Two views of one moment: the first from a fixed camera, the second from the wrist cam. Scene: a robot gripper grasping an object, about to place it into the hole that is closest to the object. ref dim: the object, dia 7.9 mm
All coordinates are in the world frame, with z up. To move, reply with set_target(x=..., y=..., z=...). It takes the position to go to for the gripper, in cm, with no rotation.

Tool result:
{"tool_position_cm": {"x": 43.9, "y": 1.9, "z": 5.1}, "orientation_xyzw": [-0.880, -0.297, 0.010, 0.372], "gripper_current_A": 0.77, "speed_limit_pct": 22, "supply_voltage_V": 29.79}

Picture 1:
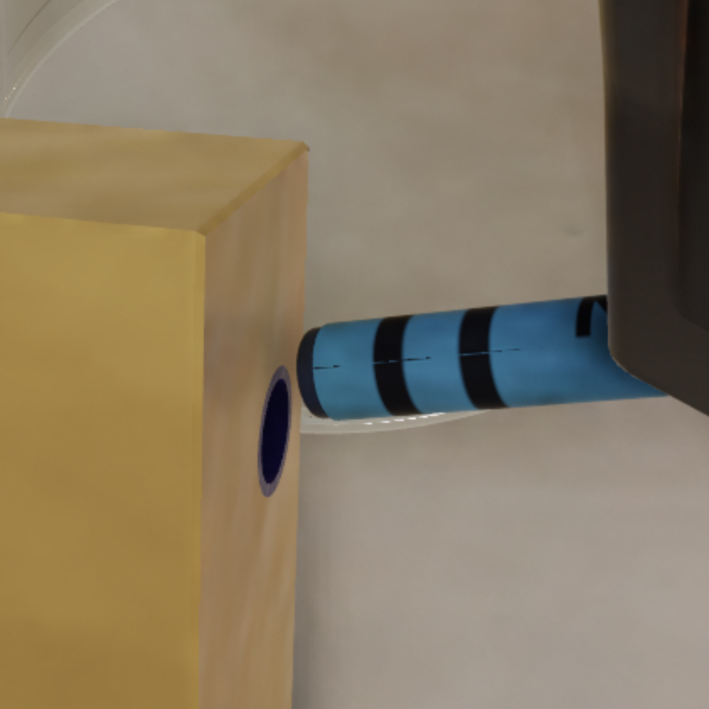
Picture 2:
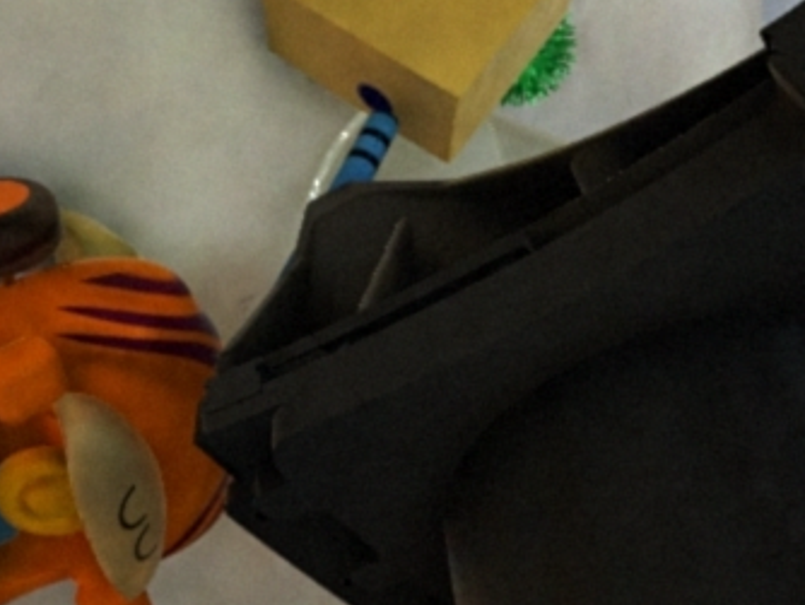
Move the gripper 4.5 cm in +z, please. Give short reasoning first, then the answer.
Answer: Now at {"x": 43.9, "y": 1.9, "z": 5.1}
Move by {"x": 0.0, "y": 0.0, "z": 4.5}
x: 43.9 + 0.0 = 43.9
y: 1.9 + 0.0 = 1.9
z: 5.1 + 4.5 = 9.6
Answer: set_target(x=43.9, y=1.9, z=9.6)
